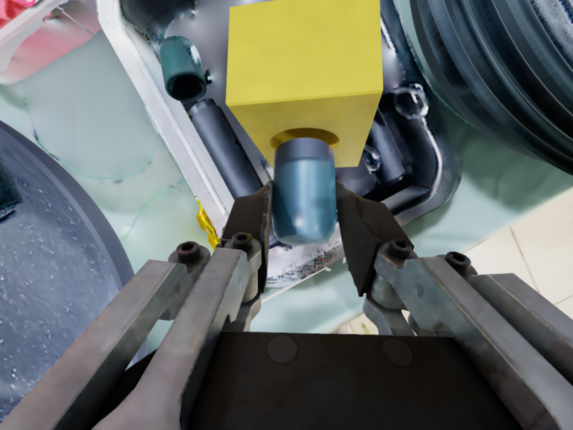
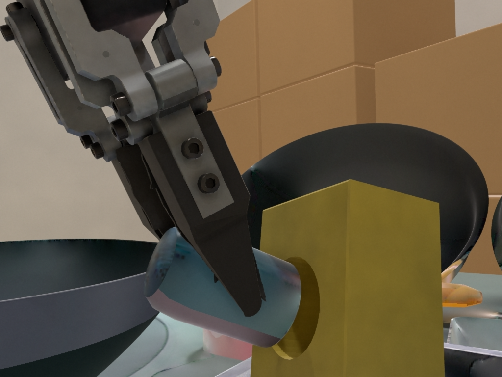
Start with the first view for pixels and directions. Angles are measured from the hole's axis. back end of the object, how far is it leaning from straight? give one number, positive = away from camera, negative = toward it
-11°

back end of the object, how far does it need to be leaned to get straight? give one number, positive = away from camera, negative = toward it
+11°

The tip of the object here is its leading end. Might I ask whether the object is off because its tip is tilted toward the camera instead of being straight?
No
